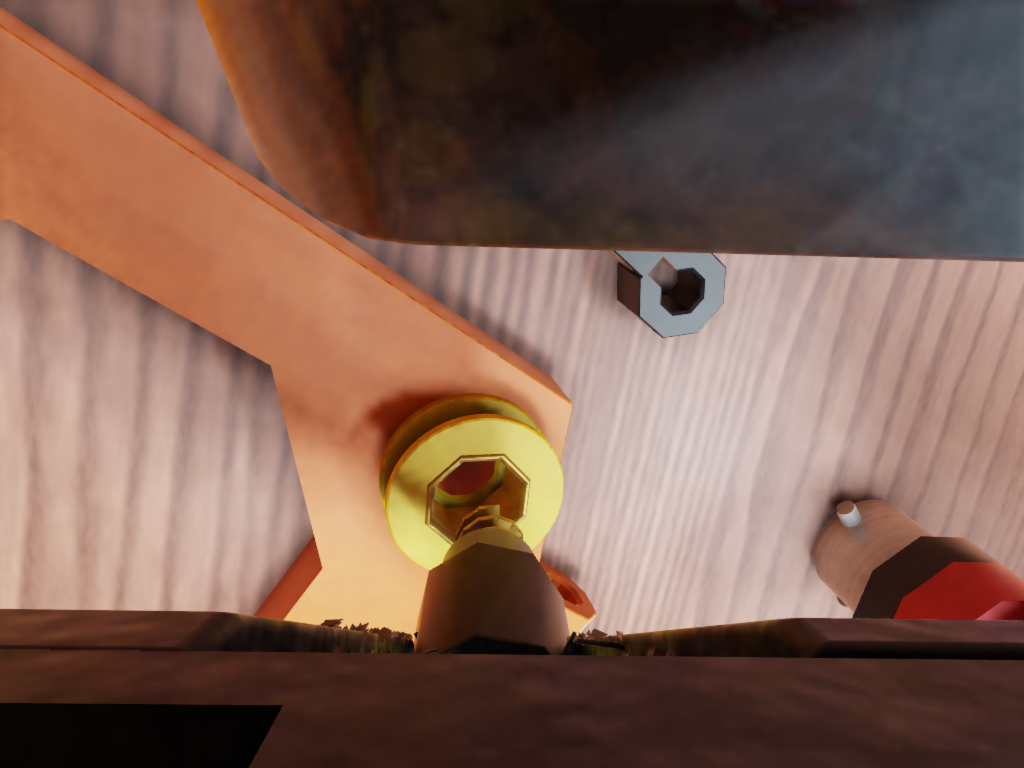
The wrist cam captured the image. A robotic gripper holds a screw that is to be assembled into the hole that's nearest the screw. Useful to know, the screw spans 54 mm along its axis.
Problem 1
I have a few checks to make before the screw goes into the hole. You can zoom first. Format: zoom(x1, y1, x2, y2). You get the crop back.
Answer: zoom(380, 390, 690, 700)
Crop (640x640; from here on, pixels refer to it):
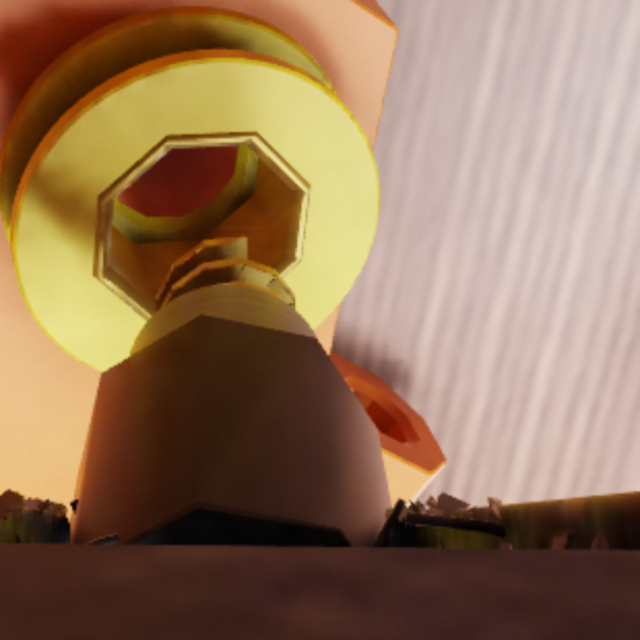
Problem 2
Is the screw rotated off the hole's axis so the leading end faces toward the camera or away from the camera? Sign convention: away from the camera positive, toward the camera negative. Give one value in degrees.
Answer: +15.2
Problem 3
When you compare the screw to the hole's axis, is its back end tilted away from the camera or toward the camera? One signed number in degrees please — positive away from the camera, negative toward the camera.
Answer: -15.2
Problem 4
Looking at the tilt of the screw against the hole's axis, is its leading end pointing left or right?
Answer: right
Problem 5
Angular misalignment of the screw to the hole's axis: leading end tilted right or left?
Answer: right
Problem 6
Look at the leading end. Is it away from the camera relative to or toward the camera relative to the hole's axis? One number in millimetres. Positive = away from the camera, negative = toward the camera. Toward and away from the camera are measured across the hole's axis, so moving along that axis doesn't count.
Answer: +4
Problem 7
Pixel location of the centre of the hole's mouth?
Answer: (202, 231)
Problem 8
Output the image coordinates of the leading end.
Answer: (225, 296)
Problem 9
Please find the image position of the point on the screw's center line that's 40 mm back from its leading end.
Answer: (228, 544)
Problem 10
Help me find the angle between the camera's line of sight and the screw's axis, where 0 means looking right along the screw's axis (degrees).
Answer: 23.7°
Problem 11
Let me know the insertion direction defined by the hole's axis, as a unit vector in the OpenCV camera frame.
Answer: [-0.27, -0.40, 0.88]
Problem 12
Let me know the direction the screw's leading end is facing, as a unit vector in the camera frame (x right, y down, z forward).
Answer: [-0.03, -0.23, 0.97]
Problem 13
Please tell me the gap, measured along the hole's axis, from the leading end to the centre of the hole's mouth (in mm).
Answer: 4 mm
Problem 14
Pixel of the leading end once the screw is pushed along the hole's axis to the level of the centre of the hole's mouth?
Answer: (214, 270)
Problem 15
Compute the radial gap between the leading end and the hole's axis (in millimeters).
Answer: 4 mm
